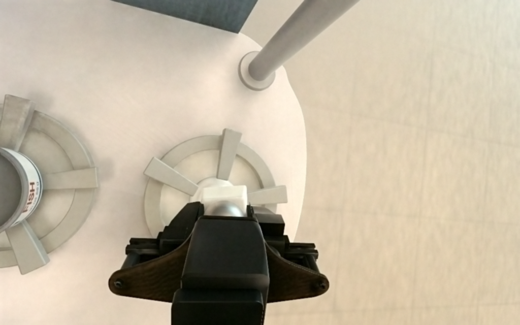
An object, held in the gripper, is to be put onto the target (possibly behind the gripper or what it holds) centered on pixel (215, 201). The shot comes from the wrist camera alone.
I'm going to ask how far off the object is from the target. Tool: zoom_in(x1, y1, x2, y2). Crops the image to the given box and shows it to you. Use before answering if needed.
zoom_in(160, 170, 260, 270)
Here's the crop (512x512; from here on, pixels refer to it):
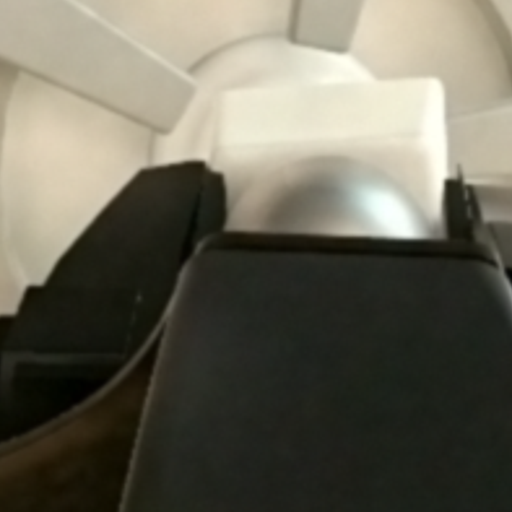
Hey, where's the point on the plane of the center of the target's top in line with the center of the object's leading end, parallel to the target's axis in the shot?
(283, 163)
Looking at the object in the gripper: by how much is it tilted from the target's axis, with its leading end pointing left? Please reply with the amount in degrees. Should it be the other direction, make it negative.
-12
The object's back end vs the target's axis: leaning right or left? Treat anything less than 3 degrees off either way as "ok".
left
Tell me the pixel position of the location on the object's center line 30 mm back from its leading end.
(332, 222)
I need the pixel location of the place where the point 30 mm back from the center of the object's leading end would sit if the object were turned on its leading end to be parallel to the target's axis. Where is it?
(378, 225)
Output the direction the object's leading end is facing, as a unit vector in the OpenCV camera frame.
[-0.10, 0.04, 0.99]
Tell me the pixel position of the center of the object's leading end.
(334, 197)
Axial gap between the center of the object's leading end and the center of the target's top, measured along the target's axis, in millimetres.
Unclear when looking along the axis: probably 32 to 62 mm. A side view would help.
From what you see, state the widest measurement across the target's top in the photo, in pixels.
186 px
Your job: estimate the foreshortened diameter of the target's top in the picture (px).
177 px
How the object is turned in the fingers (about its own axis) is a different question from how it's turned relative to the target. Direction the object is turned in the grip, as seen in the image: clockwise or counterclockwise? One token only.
counterclockwise
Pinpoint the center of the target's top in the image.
(282, 162)
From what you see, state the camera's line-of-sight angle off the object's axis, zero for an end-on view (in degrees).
7 degrees
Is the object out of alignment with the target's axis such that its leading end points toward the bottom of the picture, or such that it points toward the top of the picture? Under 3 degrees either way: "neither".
neither
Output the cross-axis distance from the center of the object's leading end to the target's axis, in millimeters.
0.2 mm
